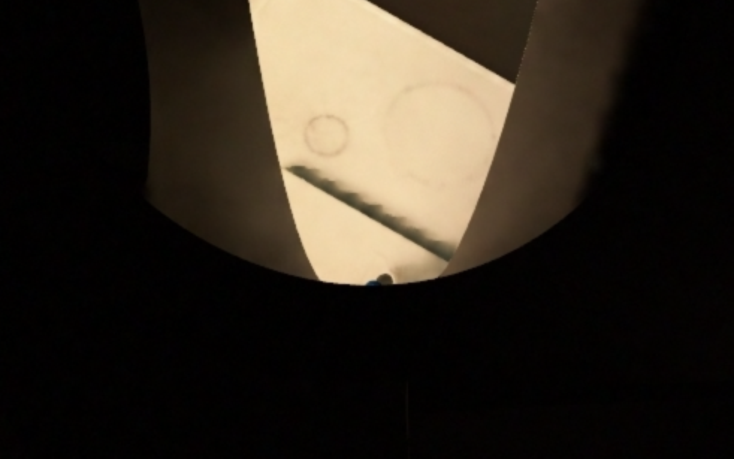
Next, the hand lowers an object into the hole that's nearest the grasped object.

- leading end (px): (373, 289)
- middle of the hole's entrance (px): (385, 284)
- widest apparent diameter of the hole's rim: 21 px
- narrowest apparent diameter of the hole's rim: 20 px
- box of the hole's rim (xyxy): [375, 273, 394, 294]
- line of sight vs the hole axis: 5°
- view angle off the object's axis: 19°
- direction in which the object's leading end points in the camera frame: [-0.16, 0.01, 0.99]

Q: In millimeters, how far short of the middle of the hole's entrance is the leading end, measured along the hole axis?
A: Hard to tell from nearly end-on: roughly 7 to 25 mm. A side view would settle it.
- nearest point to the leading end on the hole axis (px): (386, 286)
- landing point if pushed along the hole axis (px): (372, 286)

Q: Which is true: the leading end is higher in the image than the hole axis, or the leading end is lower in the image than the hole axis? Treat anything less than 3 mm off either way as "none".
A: none
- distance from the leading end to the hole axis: 6 mm
